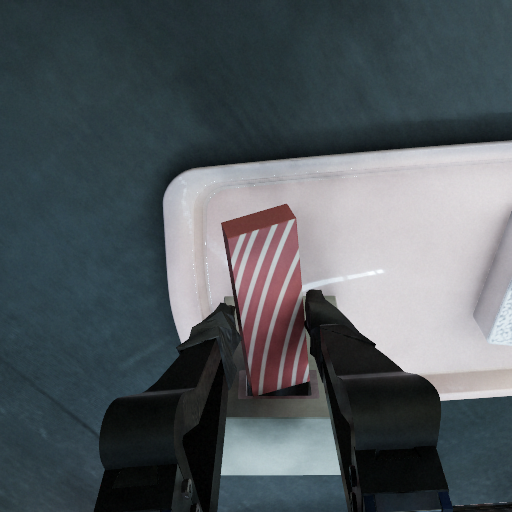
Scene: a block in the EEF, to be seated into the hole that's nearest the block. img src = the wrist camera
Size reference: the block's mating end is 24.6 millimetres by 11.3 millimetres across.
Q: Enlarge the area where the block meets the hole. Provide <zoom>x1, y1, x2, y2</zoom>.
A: <zoom>160, 180, 440, 460</zoom>
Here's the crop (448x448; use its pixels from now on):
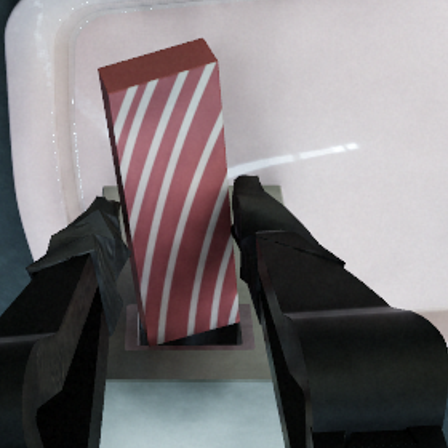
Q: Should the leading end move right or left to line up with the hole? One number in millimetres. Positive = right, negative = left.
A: 0.0
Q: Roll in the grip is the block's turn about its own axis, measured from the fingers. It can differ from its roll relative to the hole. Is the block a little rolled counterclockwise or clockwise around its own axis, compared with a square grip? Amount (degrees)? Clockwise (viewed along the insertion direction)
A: counterclockwise, 15°
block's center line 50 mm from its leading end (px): (167, 165)
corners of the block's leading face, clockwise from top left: (139, 317), (226, 293), (240, 322), (149, 347)
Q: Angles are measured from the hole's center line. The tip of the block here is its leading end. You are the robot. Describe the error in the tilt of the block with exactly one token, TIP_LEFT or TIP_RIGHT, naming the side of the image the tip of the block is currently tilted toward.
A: TIP_RIGHT
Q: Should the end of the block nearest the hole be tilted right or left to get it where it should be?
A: left
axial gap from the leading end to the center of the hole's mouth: 1.9 mm
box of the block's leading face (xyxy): [139, 293, 240, 347]
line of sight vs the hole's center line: 46°
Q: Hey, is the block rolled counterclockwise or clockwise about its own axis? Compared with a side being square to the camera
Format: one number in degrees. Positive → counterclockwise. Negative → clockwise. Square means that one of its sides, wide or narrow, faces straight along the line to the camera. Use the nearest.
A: 11
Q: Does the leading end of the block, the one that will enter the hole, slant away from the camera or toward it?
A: away
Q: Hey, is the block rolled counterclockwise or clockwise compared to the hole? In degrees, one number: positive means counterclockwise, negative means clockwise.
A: 15
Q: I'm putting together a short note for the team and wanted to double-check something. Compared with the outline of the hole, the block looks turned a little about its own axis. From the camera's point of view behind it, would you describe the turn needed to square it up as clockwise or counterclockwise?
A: Clockwise
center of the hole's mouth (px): (189, 326)
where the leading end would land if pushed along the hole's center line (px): (189, 325)
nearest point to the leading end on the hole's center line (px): (189, 321)
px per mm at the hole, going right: 3.8
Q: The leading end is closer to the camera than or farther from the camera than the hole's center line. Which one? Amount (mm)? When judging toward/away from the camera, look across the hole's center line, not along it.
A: farther, 0.4 mm
